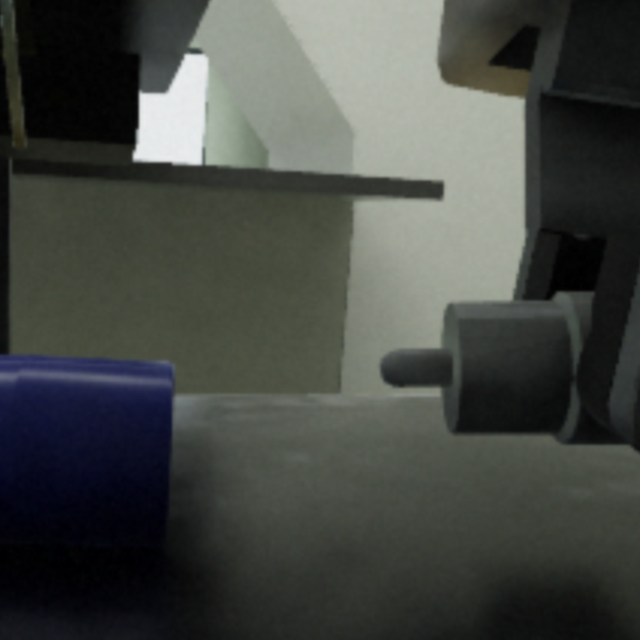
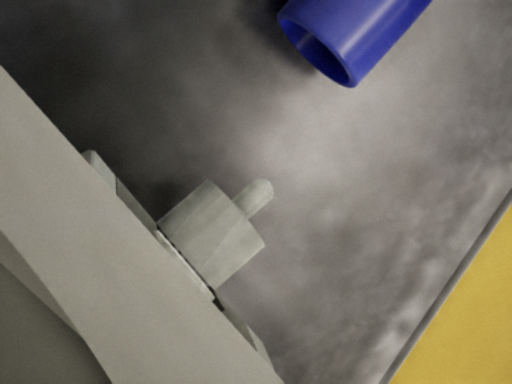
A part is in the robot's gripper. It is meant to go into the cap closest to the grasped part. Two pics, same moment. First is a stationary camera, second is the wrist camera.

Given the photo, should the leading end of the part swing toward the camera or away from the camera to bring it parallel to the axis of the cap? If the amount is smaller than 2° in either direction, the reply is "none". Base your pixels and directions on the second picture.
Toward
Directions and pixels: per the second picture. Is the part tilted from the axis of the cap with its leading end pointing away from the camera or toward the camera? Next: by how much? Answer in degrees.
Away, 9°
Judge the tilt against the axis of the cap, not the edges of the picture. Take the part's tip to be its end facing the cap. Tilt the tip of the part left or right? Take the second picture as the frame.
Left
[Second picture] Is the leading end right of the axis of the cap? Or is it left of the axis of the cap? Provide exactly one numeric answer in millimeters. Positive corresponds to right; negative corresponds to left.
8.9
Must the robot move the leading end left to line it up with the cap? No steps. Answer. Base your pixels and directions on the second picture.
Yes
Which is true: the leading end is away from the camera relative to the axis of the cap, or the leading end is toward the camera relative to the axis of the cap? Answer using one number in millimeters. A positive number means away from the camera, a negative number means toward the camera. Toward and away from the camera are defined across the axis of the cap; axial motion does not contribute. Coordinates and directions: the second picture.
-5.3
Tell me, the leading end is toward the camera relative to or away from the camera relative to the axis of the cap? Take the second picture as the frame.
Toward
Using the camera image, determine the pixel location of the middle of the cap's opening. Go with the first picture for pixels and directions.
(170, 453)
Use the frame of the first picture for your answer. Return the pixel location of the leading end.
(379, 368)
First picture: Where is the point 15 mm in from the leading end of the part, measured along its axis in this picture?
(525, 368)
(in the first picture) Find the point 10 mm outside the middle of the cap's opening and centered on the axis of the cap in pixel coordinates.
(272, 457)
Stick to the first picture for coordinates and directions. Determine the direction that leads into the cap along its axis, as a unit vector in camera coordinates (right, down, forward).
[-1.00, -0.05, -0.09]
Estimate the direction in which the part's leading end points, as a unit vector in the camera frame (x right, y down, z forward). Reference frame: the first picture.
[-0.99, 0.01, 0.10]
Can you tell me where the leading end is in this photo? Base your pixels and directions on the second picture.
(270, 183)
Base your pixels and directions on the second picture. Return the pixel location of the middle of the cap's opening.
(315, 52)
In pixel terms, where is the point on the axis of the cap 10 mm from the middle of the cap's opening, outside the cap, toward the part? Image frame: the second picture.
(275, 96)
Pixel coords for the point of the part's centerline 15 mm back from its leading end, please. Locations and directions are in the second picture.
(198, 245)
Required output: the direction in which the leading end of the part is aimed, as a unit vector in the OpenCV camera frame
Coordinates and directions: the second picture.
[0.75, -0.64, 0.15]
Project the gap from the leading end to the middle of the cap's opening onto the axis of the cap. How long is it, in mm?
21.5 mm
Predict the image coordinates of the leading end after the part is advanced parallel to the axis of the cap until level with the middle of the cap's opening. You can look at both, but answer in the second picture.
(360, 83)
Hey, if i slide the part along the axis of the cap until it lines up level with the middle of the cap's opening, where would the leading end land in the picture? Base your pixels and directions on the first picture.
(175, 358)
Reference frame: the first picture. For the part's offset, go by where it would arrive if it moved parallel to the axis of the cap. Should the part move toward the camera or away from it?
toward
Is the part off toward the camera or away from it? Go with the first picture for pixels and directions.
away
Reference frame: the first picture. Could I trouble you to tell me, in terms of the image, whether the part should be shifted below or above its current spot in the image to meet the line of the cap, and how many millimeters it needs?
Below, 9.6 mm
